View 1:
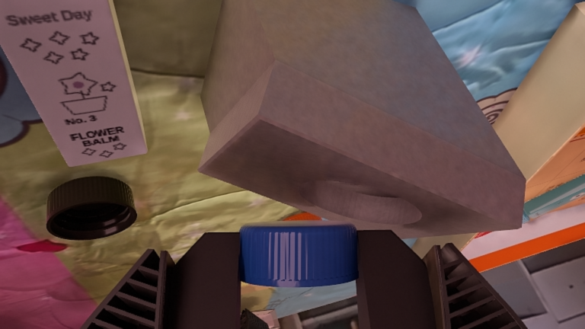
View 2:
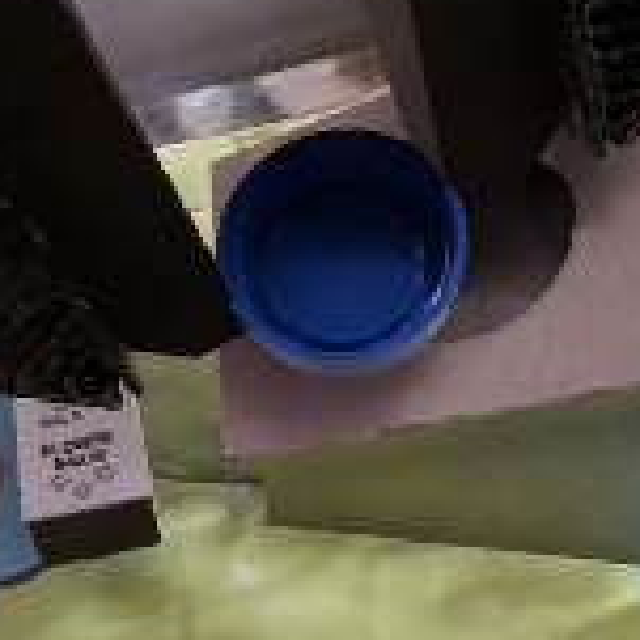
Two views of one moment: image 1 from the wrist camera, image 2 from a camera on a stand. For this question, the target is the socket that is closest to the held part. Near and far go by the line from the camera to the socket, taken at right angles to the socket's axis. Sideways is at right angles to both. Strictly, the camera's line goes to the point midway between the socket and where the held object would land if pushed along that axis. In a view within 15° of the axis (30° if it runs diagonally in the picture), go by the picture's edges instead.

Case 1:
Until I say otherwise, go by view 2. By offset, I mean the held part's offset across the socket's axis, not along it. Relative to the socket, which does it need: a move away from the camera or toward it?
toward
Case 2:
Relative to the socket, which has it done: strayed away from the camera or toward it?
away
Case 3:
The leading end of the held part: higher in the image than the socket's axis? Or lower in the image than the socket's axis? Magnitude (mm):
14.4 mm lower
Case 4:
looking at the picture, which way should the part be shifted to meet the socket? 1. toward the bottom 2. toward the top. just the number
2
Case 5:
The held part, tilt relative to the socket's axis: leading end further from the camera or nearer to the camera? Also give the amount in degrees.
17° further
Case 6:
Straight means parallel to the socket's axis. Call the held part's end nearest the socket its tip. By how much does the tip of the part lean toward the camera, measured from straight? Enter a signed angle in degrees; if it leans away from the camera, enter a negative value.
-17°
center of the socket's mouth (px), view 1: (357, 204)
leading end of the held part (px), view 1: (297, 222)
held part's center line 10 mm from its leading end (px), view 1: (298, 260)
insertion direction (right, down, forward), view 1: [0.25, -0.91, 0.32]
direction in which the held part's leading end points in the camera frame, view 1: [-0.02, -1.00, 0.08]
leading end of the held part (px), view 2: (343, 274)
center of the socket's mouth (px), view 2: (450, 232)
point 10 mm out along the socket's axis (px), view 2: (425, 205)
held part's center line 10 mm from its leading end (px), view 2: (339, 251)
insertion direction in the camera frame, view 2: [0.60, 0.29, 0.75]
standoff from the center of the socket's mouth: 9.0 mm
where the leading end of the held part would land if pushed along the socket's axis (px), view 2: (368, 294)
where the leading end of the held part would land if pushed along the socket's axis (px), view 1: (305, 191)
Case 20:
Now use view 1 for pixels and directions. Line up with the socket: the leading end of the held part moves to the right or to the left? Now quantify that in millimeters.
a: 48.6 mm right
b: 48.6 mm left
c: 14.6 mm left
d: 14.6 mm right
d
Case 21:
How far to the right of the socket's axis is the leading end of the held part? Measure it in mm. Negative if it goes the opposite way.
-14.6
